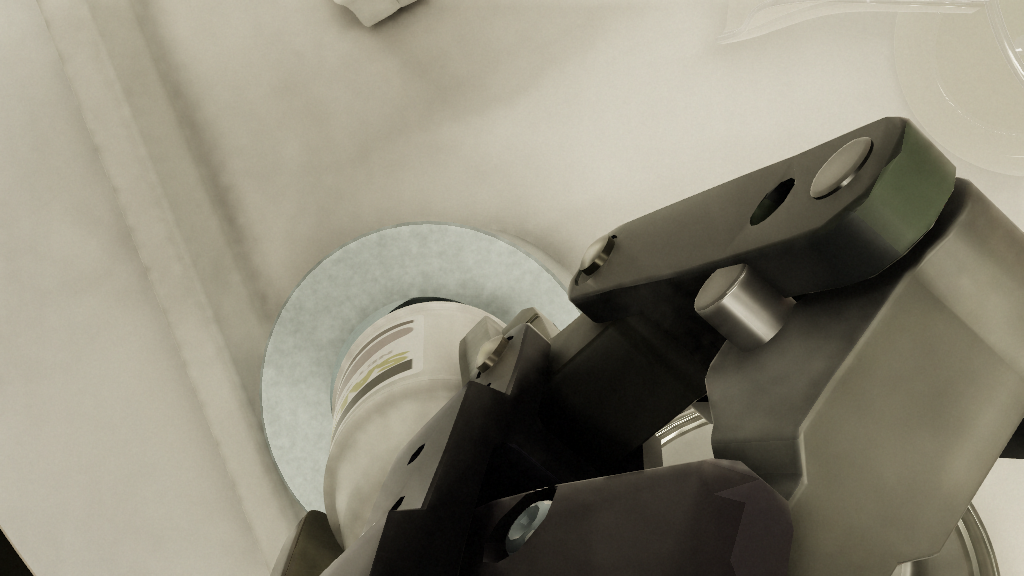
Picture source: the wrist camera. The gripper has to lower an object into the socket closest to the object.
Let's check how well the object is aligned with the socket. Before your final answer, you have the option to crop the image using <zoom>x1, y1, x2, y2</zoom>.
<zoom>210, 146, 640, 576</zoom>
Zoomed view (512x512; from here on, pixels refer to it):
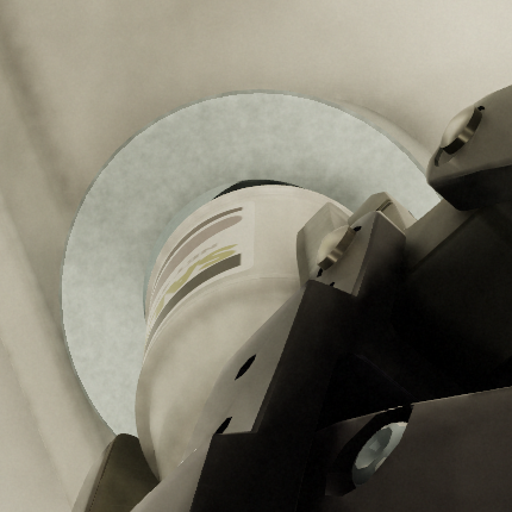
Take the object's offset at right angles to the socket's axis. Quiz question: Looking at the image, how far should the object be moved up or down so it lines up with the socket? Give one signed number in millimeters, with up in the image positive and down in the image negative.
-0.6 mm
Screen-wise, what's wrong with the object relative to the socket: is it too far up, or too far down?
It's too far up on the screen.
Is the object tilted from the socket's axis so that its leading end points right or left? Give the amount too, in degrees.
left, 11 degrees
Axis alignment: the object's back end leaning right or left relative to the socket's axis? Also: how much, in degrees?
right, 11 degrees
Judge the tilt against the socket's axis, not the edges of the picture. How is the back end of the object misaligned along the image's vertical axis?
Tilted down
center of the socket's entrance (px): (260, 299)
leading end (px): (273, 306)
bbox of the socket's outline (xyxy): [142, 179, 380, 419]
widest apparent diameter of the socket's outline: 242 px
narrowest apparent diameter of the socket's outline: 234 px
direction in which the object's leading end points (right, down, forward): [-0.08, -0.17, 0.98]
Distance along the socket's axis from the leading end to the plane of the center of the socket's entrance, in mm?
Can't tell exactly from nearly end-on: probably 6 to 29 mm. A side view would help.
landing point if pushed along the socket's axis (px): (283, 297)
